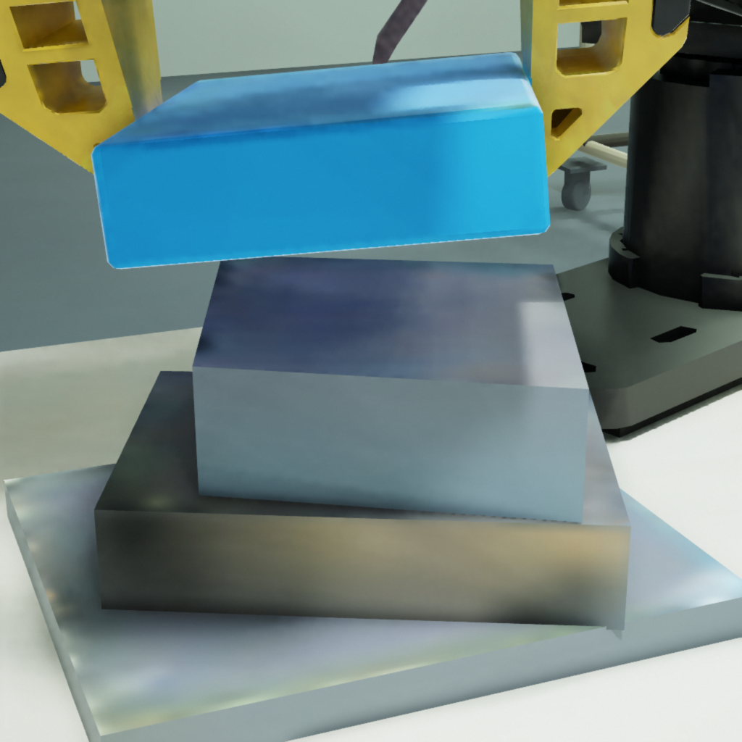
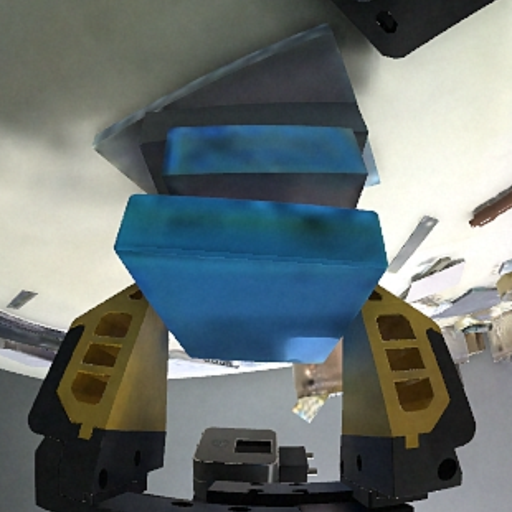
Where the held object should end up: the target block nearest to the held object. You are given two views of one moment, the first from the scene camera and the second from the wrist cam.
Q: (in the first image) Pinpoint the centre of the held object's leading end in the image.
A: (344, 196)

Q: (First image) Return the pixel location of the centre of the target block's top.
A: (382, 312)

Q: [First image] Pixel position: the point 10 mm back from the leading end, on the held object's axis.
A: (339, 140)

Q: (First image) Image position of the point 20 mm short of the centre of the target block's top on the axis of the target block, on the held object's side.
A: (382, 207)

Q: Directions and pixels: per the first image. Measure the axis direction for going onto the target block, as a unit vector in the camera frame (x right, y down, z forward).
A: [0.01, 0.93, 0.36]

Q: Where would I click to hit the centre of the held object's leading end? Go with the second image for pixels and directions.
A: (255, 281)

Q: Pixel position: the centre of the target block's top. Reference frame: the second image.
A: (268, 230)

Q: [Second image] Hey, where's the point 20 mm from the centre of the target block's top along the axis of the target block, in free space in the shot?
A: (272, 274)

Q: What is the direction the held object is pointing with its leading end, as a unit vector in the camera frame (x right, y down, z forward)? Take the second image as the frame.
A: [0.05, -0.84, 0.54]

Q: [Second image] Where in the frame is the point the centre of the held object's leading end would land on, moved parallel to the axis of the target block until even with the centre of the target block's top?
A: (252, 231)

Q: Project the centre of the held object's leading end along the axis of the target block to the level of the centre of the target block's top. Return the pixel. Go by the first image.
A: (346, 313)

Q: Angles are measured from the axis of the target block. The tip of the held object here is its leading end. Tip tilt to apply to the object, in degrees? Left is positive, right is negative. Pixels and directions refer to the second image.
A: +5°

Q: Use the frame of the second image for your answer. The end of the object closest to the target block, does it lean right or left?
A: It leans right.

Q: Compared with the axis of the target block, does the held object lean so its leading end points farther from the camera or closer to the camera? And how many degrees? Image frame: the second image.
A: 4° farther

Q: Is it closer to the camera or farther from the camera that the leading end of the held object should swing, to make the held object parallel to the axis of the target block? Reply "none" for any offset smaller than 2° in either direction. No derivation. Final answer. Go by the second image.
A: Closer

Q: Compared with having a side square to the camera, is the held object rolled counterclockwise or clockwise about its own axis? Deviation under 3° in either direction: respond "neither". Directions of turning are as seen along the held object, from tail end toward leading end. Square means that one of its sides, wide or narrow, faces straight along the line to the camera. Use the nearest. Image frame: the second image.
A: neither

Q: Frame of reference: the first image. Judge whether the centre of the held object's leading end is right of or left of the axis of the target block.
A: Left
